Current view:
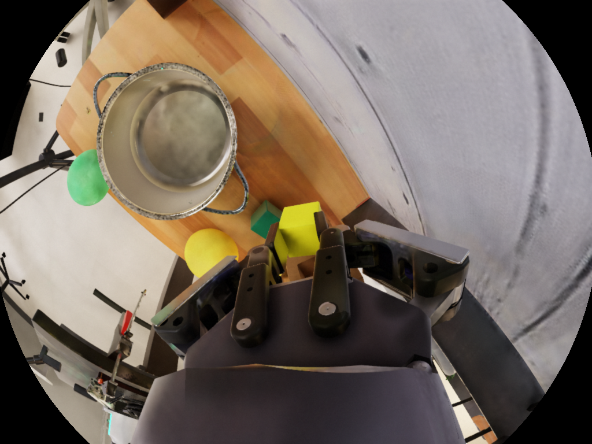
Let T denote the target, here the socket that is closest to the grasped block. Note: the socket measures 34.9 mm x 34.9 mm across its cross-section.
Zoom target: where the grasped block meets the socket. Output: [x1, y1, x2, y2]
[250, 190, 380, 320]
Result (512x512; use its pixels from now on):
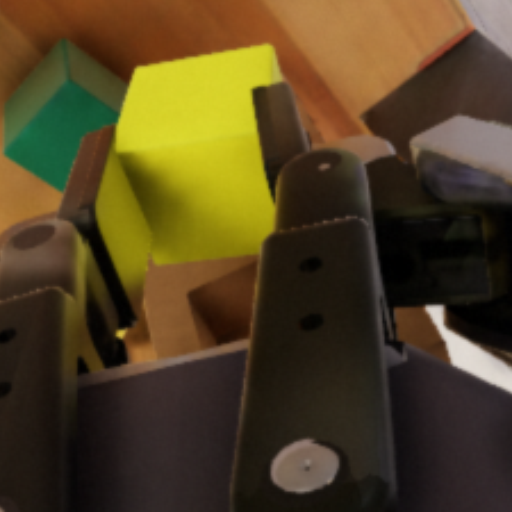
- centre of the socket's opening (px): [277, 312]
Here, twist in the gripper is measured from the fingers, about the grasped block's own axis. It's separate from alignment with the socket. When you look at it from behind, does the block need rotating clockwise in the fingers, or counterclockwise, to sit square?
counterclockwise
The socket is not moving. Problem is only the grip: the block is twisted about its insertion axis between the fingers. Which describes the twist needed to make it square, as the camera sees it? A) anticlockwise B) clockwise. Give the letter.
A
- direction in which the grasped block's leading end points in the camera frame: [0.27, 0.79, 0.55]
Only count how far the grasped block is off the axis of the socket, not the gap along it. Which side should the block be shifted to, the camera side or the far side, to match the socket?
The camera side, 14 mm.
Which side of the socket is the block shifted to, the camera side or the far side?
The far side, 14 mm.
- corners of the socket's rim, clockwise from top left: [185, 292], [327, 227], [383, 335], [217, 409]
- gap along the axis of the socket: 19 mm
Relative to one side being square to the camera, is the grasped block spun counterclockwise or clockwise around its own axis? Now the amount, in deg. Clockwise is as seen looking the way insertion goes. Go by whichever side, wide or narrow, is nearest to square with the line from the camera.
clockwise, 16.3°
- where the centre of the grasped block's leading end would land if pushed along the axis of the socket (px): [261, 268]
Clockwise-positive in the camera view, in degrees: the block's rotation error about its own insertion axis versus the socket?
18.2°
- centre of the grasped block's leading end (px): [231, 209]
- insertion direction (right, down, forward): [0.39, 0.76, 0.52]
